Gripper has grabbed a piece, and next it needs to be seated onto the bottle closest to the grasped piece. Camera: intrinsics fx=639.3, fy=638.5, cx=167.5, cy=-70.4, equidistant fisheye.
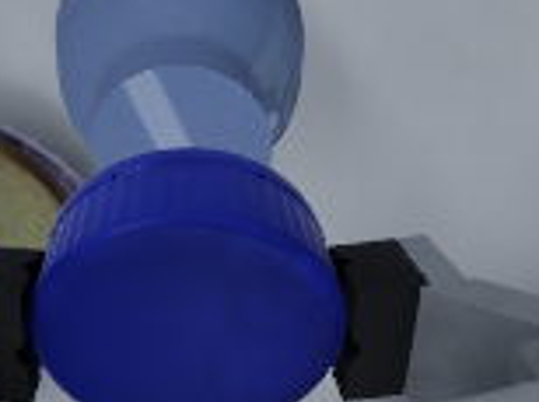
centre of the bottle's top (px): (183, 148)
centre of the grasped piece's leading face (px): (186, 266)
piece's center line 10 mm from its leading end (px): (187, 307)
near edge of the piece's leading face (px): (181, 145)
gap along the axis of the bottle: 3.2 cm
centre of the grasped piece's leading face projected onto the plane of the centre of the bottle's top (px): (182, 165)
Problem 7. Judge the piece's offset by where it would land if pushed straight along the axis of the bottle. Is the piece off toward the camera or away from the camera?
away from the camera
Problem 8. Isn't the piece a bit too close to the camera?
No
